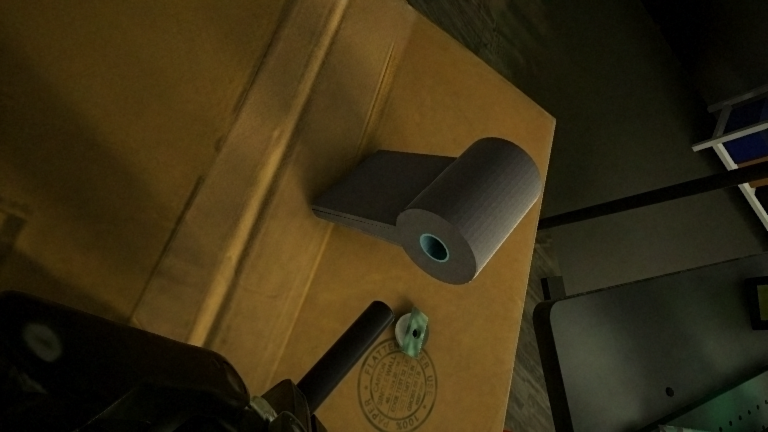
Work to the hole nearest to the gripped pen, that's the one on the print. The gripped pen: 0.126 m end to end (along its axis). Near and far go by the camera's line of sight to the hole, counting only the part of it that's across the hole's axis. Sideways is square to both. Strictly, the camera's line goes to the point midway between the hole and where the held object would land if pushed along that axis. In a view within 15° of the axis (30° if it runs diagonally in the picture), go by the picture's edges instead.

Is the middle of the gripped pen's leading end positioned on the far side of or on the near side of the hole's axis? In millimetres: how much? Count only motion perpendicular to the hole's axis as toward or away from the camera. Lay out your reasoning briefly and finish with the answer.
Leading end at (385,308), hole at (434,248)
Gap along the axis ≈ 32.4 mm
Pushed straight in, it lands at (433,255)
Its miss has a component of 5.8 px to the far side
Scale that way ≈ 1.34 px/mm
Offset = 5.8 / 1.34 = 4.3 mm
So: far side, 4.3 mm
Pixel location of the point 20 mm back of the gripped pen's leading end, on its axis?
(351,347)
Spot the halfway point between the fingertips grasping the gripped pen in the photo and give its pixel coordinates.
(280,423)
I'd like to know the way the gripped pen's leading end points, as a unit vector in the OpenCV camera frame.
[0.61, -0.58, 0.55]
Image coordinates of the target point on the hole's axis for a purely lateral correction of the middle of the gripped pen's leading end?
(385,301)
